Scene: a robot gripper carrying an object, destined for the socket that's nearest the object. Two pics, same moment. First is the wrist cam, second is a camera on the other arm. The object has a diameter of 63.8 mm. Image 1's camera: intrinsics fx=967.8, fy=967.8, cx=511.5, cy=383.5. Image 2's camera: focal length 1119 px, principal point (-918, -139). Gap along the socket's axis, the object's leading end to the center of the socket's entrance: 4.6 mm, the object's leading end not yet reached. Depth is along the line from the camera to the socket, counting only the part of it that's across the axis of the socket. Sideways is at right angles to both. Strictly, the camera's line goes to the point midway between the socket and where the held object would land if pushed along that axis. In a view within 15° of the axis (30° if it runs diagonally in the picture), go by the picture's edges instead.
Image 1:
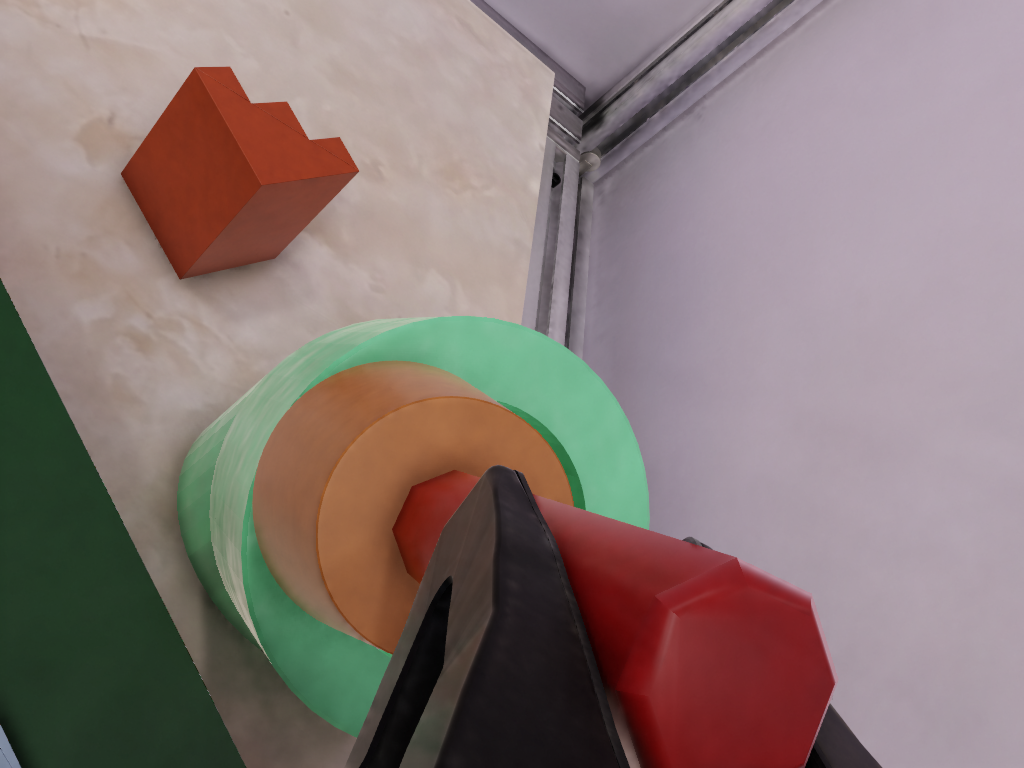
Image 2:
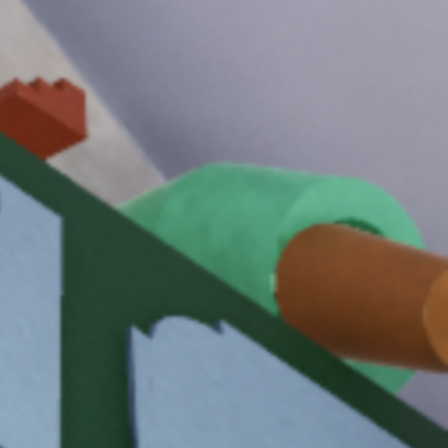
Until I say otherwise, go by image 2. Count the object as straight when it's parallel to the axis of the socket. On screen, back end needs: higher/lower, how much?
Higher, 2°
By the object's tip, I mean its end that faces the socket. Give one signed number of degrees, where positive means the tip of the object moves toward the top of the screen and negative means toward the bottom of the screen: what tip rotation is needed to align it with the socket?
-2
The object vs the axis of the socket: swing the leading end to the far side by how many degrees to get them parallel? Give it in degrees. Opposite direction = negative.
-8
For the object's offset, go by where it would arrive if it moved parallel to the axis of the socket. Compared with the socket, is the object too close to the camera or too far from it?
Too close
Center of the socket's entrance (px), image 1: (465, 535)
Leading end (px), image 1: (395, 498)
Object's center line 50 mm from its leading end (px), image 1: (448, 528)
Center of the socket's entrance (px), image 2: (356, 288)
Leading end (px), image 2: (335, 290)
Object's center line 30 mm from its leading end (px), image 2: (412, 308)
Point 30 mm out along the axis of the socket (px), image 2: (441, 305)
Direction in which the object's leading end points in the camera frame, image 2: [-0.08, 0.11, 0.99]
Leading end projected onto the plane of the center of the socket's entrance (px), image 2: (322, 288)
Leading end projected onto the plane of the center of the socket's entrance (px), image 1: (389, 495)
